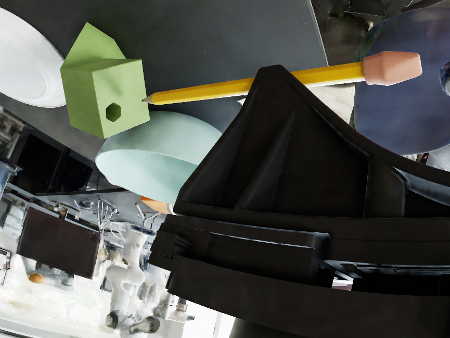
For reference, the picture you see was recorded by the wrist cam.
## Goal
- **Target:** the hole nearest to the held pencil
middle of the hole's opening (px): [113, 112]
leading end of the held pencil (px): [142, 100]
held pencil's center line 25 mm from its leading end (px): [167, 97]
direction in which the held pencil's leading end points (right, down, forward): [-0.75, 0.09, 0.65]
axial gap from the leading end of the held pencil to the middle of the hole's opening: 18.6 mm
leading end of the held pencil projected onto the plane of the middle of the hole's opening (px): [126, 97]
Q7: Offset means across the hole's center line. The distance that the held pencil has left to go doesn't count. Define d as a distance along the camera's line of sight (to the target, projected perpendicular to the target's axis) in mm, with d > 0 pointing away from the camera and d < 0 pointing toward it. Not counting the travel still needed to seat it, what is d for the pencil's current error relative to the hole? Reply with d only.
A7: 8.1
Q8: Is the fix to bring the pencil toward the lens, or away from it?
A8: Toward the lens, 8.1 mm.
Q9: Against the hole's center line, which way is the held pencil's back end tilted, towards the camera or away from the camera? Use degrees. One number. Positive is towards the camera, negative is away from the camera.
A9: 3
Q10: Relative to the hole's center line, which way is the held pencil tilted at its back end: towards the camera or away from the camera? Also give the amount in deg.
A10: 3 degrees towards
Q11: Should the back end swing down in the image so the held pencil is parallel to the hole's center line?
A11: yes
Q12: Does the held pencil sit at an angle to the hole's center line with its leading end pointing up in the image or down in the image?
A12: down
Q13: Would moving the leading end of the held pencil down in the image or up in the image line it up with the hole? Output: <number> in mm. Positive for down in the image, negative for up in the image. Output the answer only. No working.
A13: 11.7
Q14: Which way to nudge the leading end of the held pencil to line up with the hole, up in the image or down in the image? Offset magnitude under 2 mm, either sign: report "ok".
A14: down
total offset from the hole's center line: 14.3 mm
